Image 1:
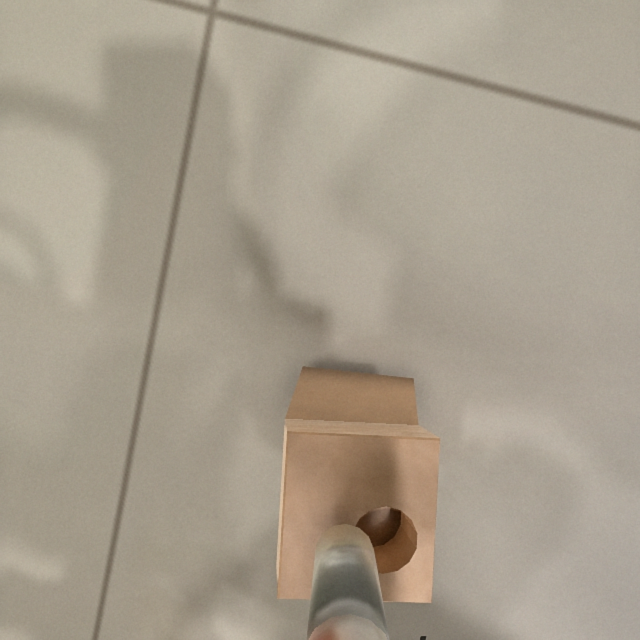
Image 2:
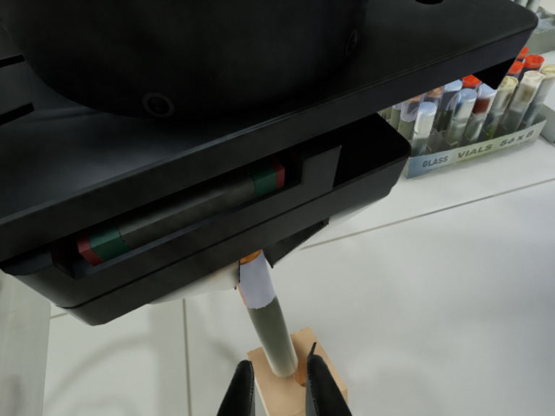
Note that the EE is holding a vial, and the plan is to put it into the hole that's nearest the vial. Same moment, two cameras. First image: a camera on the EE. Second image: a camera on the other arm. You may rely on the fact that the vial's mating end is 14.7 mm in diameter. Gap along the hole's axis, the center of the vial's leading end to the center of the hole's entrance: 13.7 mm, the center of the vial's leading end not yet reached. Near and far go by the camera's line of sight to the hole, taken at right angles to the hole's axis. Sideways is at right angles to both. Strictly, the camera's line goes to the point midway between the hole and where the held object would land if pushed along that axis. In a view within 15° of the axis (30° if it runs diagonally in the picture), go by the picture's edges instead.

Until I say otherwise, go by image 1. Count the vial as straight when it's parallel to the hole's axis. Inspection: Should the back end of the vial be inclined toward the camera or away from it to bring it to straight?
The back end should be inclined 2° away from the camera.
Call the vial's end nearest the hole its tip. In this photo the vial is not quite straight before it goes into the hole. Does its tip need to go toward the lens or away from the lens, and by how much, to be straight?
Toward the lens, 2°
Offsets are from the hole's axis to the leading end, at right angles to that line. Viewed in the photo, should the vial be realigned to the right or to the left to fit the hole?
Right
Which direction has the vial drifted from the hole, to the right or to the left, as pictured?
It has drifted to the left.
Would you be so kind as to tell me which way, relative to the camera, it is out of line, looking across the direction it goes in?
Toward the camera
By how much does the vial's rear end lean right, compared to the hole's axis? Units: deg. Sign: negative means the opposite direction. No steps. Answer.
-5
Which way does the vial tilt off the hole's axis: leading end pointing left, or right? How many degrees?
right, 5°
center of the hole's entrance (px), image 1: (384, 540)
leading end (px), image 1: (344, 552)
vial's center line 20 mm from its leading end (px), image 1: (345, 582)
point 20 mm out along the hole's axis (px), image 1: (399, 566)
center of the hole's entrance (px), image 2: (309, 371)
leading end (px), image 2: (284, 364)
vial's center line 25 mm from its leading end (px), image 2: (273, 335)
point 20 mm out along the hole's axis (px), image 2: (306, 348)
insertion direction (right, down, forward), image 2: [0.13, 0.85, 0.51]
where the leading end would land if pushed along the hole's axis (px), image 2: (287, 380)
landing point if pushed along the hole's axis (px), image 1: (338, 535)
